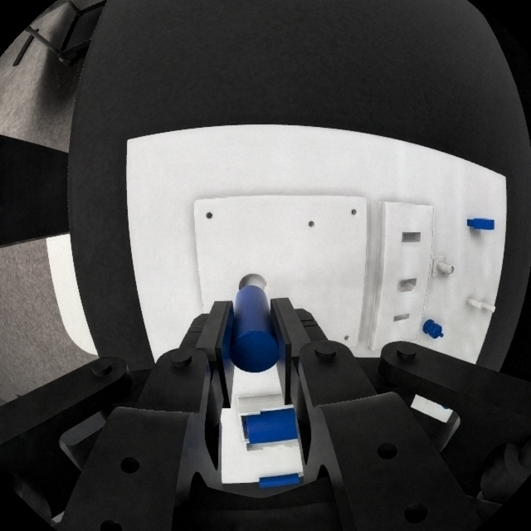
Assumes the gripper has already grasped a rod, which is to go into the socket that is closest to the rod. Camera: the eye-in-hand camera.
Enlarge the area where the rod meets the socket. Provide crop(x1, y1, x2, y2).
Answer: crop(160, 240, 280, 360)
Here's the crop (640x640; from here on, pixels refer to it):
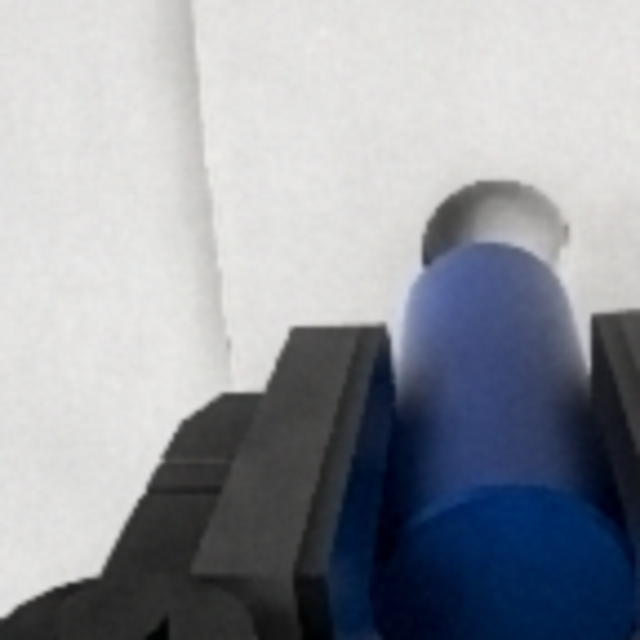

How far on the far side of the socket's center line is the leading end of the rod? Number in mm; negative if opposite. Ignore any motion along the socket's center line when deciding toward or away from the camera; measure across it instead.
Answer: -2.0

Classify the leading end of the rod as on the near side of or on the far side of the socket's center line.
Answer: near side

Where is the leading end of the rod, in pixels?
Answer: (488, 321)

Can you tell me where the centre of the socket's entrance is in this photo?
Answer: (497, 252)

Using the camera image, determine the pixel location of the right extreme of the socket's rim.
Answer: (571, 241)

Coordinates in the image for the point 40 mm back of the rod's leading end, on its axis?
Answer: (502, 530)

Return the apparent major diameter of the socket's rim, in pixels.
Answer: 149 px

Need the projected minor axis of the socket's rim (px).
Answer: 139 px

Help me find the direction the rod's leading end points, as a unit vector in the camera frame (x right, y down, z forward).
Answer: [-0.08, -0.20, 0.98]

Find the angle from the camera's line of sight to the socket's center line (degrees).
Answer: 18.1°

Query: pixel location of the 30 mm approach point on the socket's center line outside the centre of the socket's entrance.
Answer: (514, 350)

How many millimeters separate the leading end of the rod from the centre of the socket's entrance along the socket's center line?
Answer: 26.7 mm

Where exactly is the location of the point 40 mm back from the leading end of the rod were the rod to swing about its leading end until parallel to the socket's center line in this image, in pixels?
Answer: (516, 539)

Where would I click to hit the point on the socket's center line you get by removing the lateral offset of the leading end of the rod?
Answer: (511, 337)

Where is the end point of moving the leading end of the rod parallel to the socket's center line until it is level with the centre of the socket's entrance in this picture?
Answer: (477, 239)

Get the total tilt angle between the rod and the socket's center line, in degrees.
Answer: 1.7°
